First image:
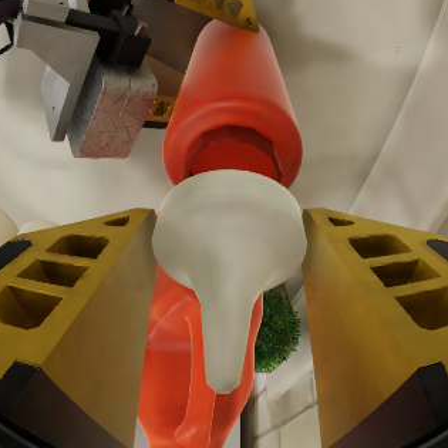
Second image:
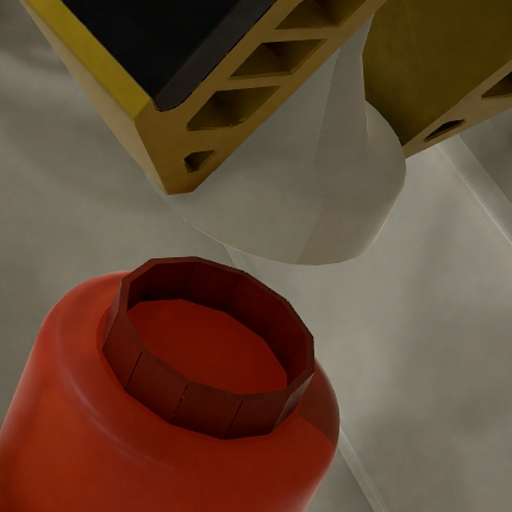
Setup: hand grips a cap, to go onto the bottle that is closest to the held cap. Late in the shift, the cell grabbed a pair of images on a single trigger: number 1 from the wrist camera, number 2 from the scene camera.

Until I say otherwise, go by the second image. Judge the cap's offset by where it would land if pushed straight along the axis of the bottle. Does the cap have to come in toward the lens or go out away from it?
in
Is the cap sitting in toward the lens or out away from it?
out
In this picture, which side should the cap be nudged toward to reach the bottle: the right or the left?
It should be nudged toward the right.
